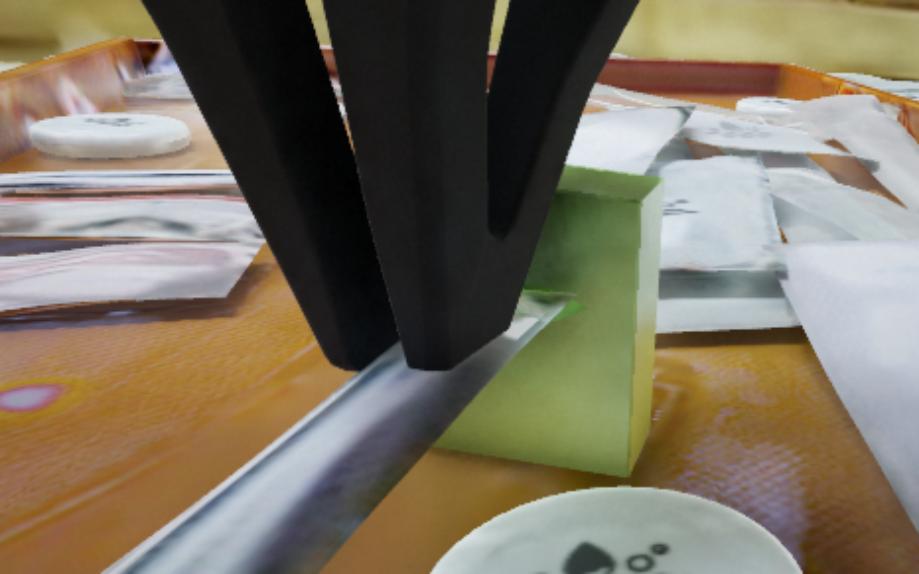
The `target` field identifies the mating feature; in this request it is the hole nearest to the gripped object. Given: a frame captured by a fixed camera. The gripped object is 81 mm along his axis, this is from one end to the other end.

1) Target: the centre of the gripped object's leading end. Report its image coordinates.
(517, 288)
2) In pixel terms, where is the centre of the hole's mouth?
(522, 302)
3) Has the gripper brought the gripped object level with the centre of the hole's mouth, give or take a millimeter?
yes
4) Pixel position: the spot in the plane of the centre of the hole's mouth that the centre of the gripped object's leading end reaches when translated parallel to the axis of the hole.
(517, 288)
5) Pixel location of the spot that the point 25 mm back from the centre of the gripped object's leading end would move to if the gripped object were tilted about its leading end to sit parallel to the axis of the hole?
(431, 365)
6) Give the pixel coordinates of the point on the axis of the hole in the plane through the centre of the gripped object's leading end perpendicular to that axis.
(521, 303)
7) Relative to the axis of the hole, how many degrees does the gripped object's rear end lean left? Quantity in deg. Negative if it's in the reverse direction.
0
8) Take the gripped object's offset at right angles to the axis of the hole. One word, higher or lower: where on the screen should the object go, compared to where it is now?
lower
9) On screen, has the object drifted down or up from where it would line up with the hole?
Up
